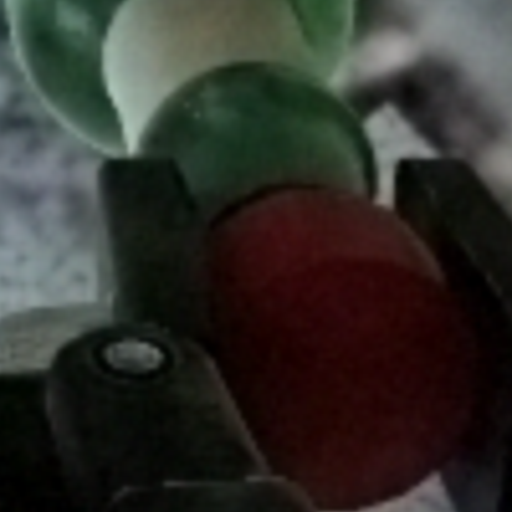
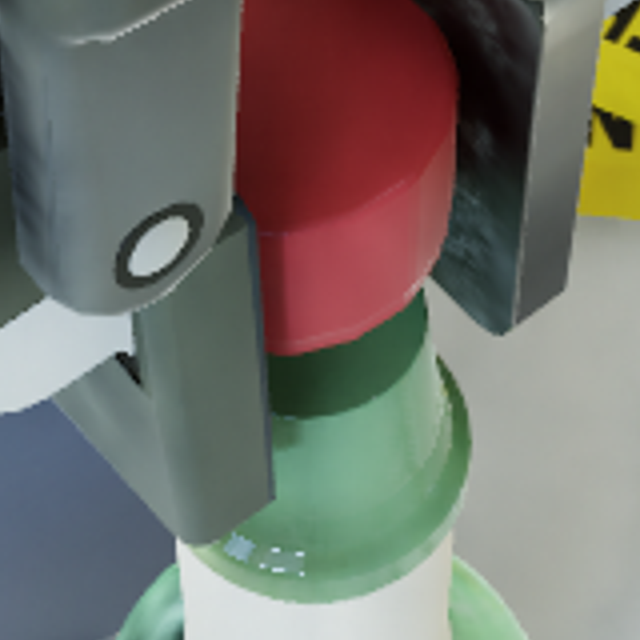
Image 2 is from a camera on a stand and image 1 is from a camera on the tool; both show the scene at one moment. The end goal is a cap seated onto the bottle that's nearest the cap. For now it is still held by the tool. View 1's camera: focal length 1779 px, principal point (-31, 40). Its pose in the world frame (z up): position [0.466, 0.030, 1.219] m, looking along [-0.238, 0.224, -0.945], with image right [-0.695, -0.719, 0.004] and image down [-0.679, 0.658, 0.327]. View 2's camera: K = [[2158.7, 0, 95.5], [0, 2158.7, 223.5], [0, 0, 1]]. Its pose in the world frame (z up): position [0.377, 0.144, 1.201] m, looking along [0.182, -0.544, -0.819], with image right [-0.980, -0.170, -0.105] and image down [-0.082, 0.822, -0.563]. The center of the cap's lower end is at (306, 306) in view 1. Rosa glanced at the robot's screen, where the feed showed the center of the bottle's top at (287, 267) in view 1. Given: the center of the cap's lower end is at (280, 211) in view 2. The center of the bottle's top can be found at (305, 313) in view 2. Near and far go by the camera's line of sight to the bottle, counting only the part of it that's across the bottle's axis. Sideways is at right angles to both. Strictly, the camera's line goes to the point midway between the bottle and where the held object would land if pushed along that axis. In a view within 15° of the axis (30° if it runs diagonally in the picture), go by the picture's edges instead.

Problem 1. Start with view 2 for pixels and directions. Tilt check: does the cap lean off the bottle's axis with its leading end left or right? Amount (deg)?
right, 1°
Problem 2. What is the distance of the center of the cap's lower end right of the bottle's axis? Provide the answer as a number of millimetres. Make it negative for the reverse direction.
-1
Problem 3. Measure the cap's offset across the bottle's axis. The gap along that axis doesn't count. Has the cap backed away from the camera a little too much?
Yes
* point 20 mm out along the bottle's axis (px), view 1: (328, 373)
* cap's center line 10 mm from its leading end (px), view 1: (327, 362)
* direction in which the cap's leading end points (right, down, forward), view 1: [0.00, -0.32, 0.95]
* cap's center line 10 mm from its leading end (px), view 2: (273, 124)
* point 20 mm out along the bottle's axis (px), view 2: (297, 151)
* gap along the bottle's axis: 11 mm
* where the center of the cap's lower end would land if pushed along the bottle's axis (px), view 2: (286, 300)
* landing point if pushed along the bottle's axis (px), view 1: (284, 250)
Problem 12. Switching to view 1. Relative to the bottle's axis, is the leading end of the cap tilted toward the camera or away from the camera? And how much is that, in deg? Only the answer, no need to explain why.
away, 1°
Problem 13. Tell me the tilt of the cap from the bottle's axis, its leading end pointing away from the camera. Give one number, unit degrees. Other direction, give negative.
+1
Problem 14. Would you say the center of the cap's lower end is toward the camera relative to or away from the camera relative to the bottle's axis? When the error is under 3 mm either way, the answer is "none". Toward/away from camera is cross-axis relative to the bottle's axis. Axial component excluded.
none
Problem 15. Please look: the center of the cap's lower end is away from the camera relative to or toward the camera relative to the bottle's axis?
toward
